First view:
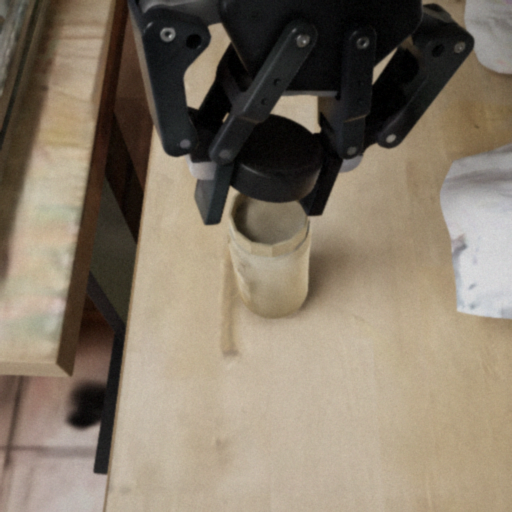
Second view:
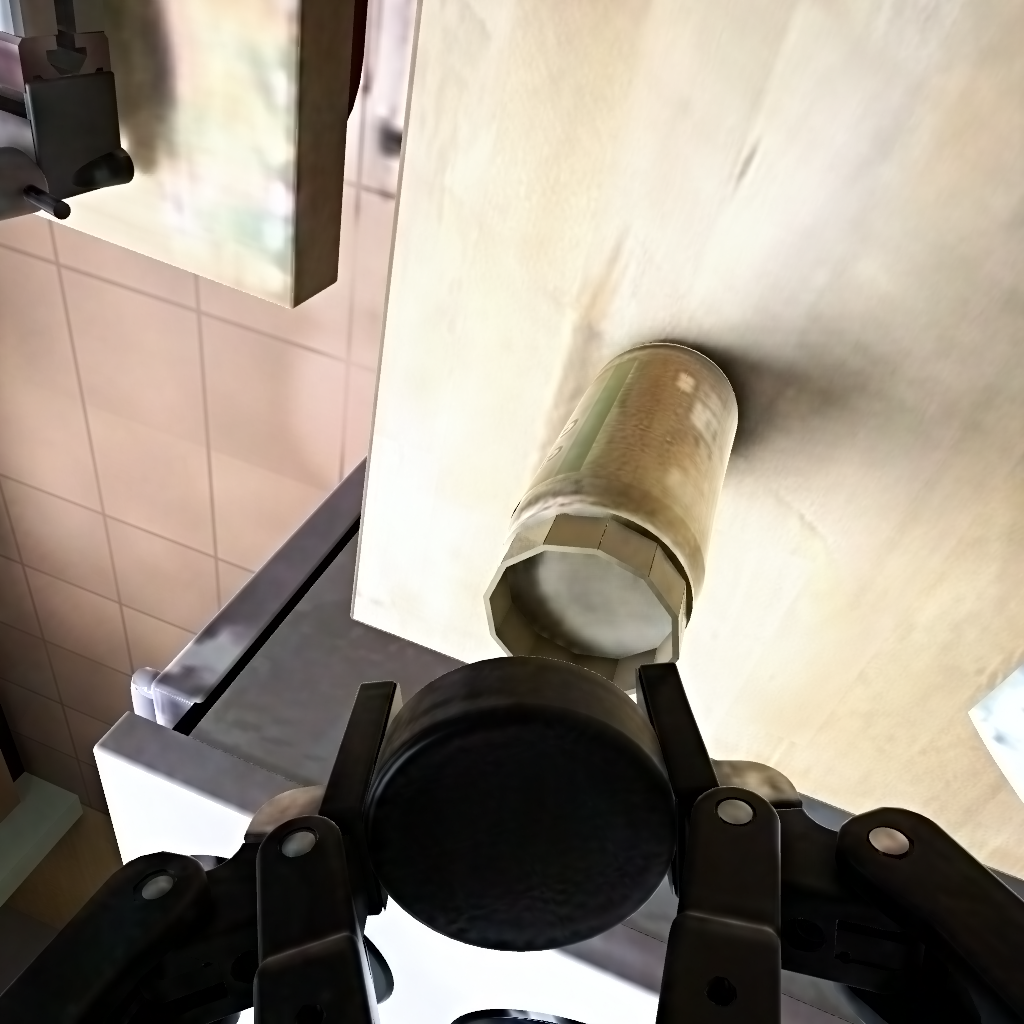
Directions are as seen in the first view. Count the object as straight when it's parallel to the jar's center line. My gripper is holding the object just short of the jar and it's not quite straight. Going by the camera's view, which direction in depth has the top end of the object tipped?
Away from the camera
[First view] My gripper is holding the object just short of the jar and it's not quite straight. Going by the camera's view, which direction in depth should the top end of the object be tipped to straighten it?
Toward the camera
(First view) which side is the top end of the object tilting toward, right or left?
right
